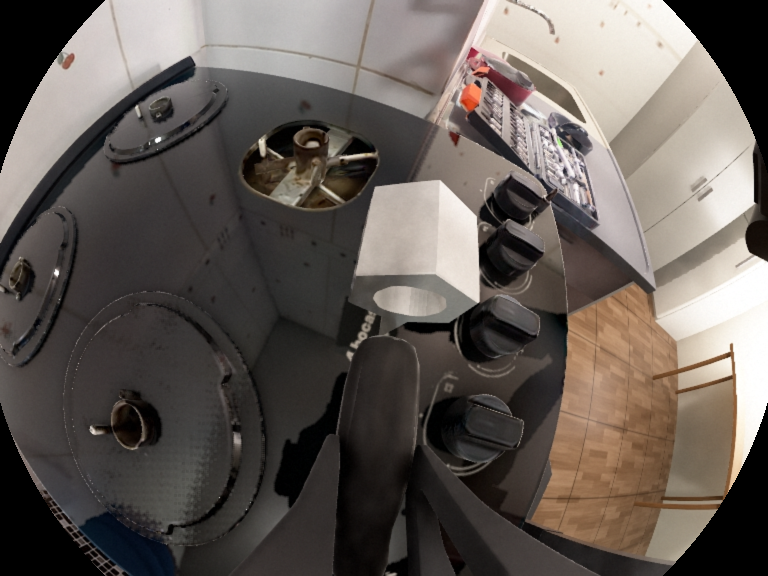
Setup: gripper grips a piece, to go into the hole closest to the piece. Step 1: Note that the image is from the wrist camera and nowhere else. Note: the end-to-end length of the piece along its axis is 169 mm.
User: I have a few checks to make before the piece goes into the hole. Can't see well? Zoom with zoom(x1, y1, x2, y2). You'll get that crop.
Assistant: zoom(180, 126, 630, 576)
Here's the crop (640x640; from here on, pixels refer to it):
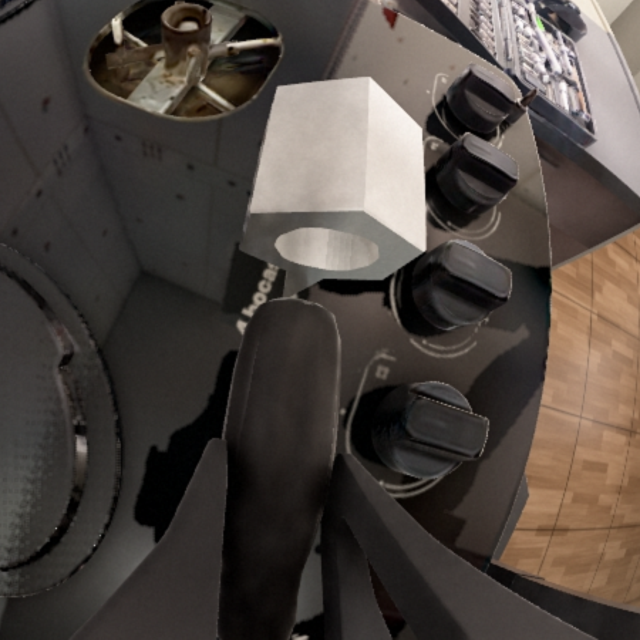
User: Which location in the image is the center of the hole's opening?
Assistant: [326, 251]
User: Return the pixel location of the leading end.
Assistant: [295, 306]
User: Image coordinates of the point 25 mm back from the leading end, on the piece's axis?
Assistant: [283, 402]
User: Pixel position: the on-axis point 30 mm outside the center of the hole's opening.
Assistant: [313, 361]
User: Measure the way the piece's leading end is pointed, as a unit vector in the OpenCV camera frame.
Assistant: [0.12, -0.85, 0.51]
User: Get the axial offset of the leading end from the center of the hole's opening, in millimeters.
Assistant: 16.3 mm
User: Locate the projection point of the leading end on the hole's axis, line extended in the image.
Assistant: [320, 309]
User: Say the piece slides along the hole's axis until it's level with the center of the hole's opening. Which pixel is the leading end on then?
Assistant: [303, 248]
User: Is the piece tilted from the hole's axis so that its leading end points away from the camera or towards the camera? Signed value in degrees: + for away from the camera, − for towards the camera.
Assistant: 6
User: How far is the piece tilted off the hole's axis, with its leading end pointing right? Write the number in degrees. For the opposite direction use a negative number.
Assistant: -1
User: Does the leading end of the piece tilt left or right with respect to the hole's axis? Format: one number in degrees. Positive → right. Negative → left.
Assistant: -1
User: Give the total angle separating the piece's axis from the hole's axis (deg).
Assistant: 6 degrees
